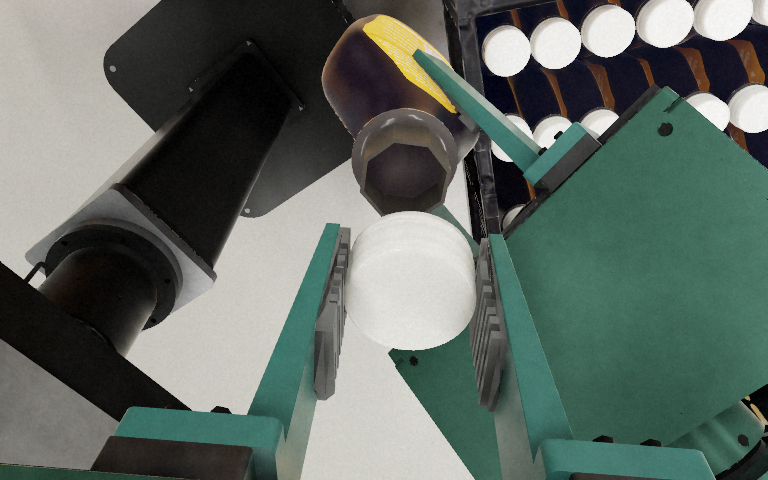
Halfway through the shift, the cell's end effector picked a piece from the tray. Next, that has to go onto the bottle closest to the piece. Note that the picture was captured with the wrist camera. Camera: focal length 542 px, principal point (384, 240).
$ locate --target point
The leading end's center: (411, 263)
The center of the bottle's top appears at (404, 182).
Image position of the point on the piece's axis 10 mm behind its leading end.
(410, 283)
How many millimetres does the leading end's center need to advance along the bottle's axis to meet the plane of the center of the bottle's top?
31.1 mm
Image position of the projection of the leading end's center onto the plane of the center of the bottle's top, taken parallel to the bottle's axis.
(408, 212)
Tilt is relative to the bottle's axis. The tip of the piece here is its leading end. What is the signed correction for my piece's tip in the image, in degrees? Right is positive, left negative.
-4°
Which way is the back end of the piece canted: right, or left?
It's canted left.
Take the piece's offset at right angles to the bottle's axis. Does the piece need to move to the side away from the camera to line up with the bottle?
No
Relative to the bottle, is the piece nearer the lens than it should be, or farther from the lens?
Farther
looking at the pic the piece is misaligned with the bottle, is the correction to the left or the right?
to the left
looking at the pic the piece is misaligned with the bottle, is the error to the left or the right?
to the right
